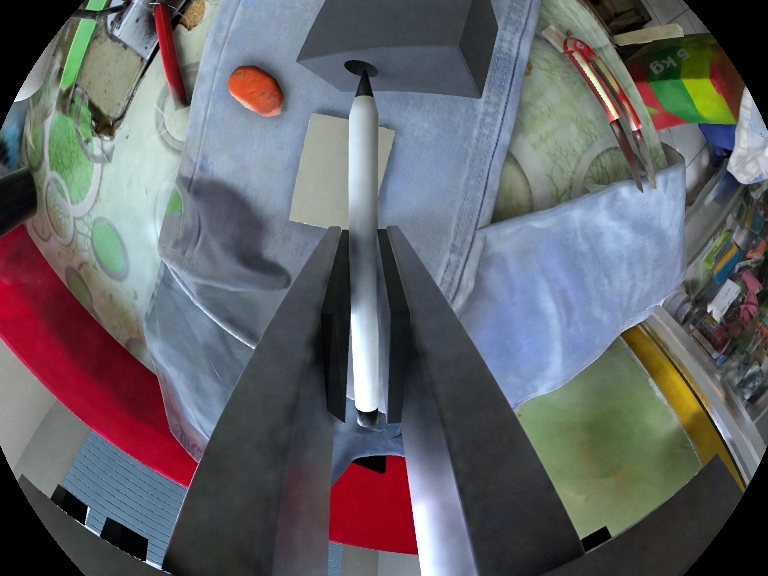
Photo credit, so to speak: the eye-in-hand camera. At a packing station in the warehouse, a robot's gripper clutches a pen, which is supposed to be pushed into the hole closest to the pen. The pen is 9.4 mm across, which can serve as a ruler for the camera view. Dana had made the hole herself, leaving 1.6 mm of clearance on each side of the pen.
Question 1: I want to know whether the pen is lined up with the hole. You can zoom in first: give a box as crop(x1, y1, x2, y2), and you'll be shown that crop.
crop(310, 30, 420, 140)
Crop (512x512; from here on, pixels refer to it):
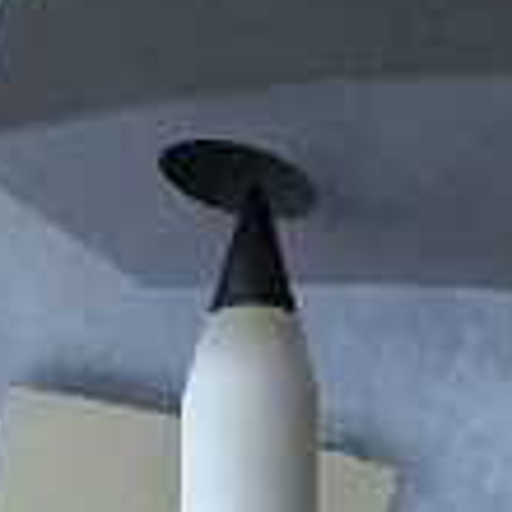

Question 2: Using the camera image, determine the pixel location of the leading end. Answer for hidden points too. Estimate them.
(255, 180)

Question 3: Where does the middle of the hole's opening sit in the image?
(239, 181)

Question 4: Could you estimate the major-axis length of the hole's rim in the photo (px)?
166

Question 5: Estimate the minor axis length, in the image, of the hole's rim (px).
70

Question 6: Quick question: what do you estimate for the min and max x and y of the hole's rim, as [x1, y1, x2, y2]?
[159, 138, 319, 220]

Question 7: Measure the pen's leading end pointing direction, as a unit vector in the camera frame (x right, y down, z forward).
[0.00, -0.96, -0.28]

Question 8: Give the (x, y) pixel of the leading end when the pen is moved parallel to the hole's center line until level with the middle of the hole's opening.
(262, 163)

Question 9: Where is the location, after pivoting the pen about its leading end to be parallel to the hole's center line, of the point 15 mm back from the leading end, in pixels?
(193, 352)

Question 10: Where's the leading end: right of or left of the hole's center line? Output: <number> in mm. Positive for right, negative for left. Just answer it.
1.1

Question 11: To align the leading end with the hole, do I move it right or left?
left

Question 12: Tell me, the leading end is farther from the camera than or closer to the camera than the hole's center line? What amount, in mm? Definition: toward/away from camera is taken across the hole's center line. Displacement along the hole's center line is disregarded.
4.1 mm closer

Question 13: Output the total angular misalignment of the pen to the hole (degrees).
16
